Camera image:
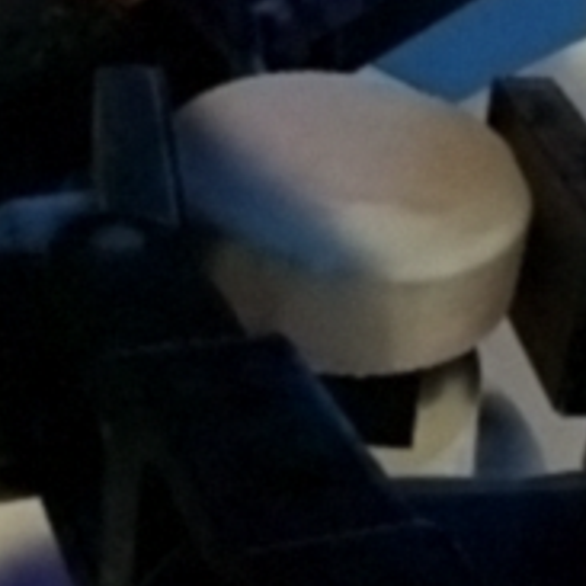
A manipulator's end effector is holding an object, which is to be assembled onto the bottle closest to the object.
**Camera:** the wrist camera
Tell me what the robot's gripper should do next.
Tilt the object's back end 9° to the left and 9° toward the viewer, pivoting on its leading end. Shift the object 2 mm toward the viewer. Then push it straight on.

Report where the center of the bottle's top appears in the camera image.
(328, 370)

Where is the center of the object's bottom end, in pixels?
(330, 258)

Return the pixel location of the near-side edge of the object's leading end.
(338, 378)

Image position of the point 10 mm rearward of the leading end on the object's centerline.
(344, 180)

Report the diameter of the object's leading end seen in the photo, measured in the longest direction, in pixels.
370 px

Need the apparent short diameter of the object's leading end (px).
214 px

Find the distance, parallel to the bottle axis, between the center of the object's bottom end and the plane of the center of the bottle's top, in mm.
17 mm

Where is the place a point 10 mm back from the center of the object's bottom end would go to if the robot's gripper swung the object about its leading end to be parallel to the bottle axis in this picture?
(329, 189)

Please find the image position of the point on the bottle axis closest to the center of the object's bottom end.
(326, 268)

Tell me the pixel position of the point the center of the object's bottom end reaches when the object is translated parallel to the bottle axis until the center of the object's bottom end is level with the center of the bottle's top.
(332, 360)
